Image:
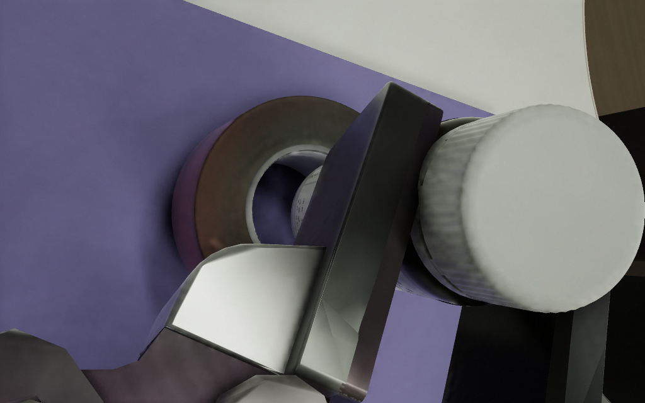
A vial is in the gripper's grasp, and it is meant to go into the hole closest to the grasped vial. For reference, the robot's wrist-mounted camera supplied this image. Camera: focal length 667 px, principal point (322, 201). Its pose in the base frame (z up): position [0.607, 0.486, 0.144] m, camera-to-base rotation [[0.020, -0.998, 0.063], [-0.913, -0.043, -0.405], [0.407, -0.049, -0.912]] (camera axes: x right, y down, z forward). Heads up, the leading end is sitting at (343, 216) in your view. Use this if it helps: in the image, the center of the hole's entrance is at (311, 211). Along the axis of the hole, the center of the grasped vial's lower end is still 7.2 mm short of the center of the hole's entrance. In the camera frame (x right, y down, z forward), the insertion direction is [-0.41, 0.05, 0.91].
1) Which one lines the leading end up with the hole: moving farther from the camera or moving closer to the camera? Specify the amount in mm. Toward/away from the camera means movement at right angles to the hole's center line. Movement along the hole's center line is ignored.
Closer, 4.4 mm

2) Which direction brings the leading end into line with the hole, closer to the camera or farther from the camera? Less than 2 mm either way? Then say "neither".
Closer

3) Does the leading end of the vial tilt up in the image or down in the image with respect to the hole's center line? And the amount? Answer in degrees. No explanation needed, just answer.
Up, 0.3°

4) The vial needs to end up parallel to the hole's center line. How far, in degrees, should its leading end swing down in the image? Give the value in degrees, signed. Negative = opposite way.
0.3

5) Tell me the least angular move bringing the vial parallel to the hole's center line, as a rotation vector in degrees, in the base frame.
[10, 1, 0]

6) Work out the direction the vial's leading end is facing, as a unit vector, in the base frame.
[0.02, -0.17, -0.98]
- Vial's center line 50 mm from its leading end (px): (441, 212)
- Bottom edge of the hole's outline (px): (315, 272)
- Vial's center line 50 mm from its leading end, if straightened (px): (495, 206)
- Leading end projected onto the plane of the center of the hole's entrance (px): (329, 217)

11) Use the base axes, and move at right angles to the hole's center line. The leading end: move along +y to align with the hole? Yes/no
Yes

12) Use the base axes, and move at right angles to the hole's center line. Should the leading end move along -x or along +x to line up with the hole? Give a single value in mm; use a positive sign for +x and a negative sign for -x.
1.3
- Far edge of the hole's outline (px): (365, 206)

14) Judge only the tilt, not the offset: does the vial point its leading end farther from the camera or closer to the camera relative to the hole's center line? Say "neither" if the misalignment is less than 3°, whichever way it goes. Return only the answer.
Farther

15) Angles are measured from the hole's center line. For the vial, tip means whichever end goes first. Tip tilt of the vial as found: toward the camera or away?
As found, the tip is tilted 10.1° away from the camera.
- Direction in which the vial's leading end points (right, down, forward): [-0.24, 0.03, 0.97]
